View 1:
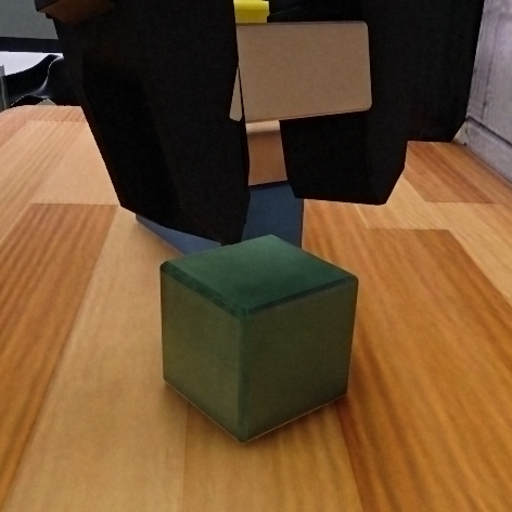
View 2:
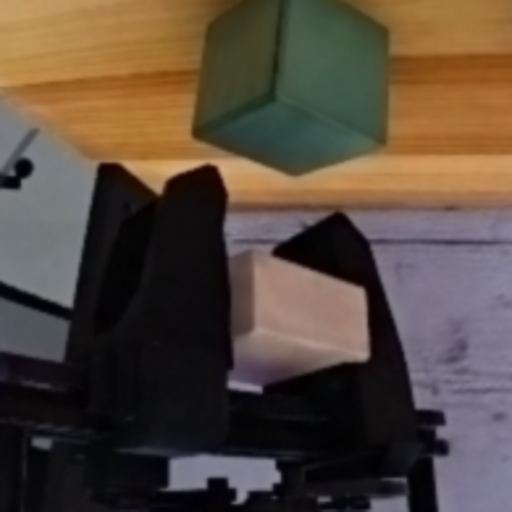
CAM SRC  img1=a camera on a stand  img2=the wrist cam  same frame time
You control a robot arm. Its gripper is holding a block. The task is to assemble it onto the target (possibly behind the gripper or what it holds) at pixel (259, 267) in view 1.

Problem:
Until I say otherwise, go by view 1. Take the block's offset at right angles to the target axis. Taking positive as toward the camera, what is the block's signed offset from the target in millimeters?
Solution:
+2.7 mm
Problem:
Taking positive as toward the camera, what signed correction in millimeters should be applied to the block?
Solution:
-2.7 mm
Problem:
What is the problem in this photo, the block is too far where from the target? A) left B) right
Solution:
A
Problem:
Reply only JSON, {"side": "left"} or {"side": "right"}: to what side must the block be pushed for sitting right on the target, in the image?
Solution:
{"side": "right"}
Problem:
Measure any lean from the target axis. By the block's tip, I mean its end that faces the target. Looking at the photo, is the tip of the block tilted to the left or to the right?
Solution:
To the right.
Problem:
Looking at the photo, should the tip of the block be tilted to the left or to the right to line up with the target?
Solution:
To the left.
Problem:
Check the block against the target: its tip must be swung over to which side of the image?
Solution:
Left
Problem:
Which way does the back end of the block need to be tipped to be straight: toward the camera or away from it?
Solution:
The back end needs to be tipped toward the camera.
